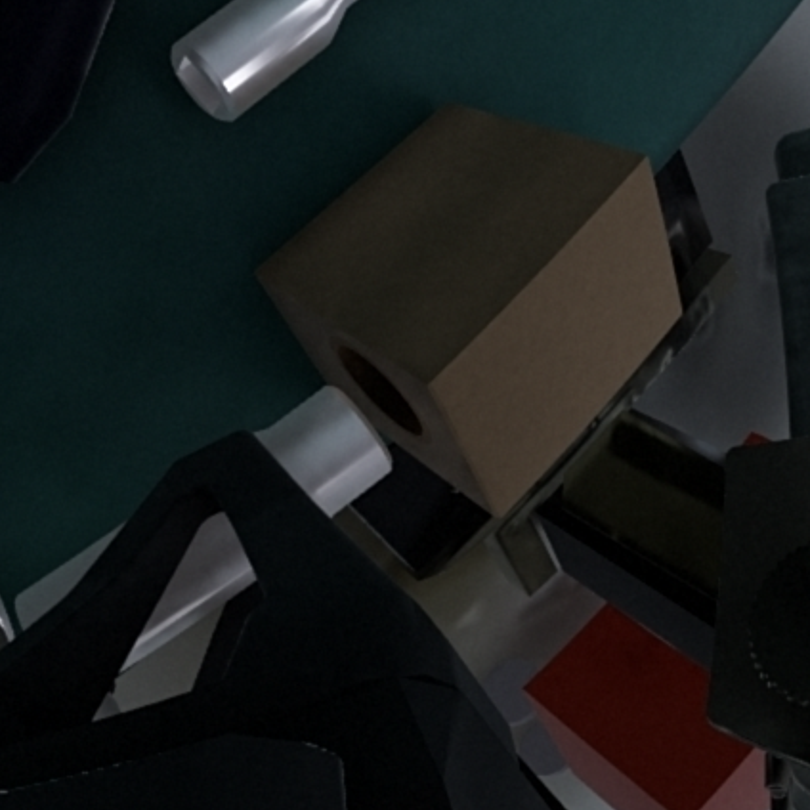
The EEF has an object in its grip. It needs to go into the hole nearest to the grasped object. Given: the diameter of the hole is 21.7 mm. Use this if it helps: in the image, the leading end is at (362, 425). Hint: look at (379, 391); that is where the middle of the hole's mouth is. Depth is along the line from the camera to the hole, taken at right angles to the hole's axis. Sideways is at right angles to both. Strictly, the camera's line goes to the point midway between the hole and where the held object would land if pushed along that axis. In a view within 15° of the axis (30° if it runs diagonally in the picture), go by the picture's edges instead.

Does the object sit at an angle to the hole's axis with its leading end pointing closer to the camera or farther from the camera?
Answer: closer
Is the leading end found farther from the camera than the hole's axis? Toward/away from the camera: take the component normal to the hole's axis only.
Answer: no
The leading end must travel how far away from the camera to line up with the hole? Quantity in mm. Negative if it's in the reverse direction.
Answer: 6.7
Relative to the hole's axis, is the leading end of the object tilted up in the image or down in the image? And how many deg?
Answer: down, 6°
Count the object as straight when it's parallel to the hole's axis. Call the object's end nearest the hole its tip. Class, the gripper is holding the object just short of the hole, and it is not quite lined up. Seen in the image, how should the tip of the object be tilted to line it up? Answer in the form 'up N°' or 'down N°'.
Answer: up 6°
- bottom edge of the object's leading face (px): (394, 467)
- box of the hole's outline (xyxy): [337, 345, 423, 435]
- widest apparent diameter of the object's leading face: 106 px
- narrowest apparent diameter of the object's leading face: 15 px
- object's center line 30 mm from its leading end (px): (217, 532)
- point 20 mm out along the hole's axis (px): (296, 468)
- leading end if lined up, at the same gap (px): (348, 420)
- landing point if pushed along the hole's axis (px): (394, 394)
